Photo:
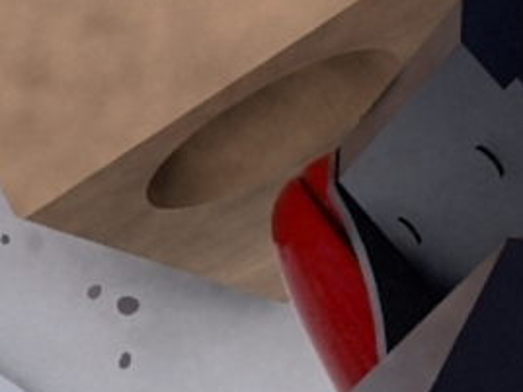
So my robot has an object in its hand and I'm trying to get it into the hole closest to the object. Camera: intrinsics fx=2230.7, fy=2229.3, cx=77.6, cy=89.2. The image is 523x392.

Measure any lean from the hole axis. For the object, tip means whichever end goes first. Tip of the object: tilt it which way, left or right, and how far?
11° to the right

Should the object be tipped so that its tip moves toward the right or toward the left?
Its tip should move toward the right.

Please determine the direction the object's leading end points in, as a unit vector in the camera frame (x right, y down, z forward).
[-0.62, -0.73, 0.30]

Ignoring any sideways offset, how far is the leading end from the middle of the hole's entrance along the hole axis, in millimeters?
6 mm

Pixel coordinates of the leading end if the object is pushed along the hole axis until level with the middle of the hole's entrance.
(275, 129)

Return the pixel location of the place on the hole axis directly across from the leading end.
(298, 174)

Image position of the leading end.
(301, 172)
